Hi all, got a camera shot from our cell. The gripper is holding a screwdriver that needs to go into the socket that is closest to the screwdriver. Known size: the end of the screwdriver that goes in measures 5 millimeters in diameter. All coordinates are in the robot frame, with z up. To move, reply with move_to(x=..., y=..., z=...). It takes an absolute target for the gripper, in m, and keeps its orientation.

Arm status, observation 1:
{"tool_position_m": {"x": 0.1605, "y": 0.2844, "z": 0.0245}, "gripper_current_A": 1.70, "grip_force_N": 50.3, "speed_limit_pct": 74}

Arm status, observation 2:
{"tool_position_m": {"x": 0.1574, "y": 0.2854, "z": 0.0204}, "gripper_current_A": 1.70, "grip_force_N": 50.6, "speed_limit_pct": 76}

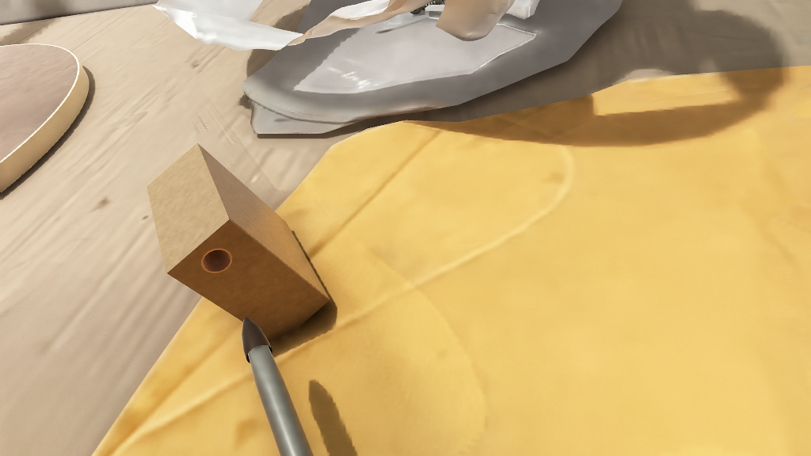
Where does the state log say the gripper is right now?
{"x": 0.1574, "y": 0.2854, "z": 0.0204}
